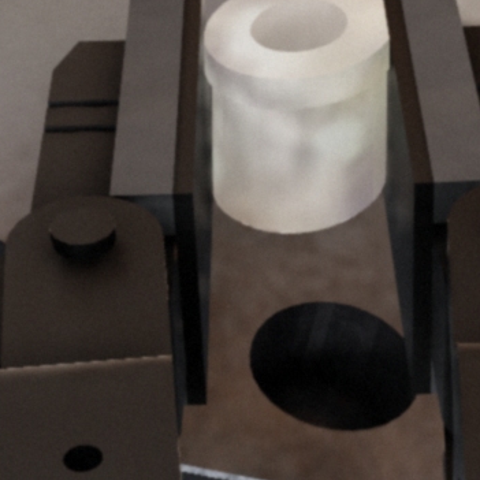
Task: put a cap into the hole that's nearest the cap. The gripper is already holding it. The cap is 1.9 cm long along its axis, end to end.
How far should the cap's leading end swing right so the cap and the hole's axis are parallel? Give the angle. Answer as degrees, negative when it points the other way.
-11.8
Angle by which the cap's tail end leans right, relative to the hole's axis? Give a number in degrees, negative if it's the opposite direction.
-11.8
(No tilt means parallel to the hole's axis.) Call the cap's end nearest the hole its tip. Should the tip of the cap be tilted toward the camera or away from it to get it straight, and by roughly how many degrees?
Away from the camera, 4.4°
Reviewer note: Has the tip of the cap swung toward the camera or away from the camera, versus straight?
The tip has swung 4.4° toward the camera.
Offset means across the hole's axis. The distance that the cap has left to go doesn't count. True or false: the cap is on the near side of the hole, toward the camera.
True
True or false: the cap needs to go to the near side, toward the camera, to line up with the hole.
False
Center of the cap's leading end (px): (295, 192)
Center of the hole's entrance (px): (333, 363)
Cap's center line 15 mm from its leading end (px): (296, 56)
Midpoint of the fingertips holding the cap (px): (294, 104)
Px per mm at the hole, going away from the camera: 6.6
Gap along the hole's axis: 2.48 cm
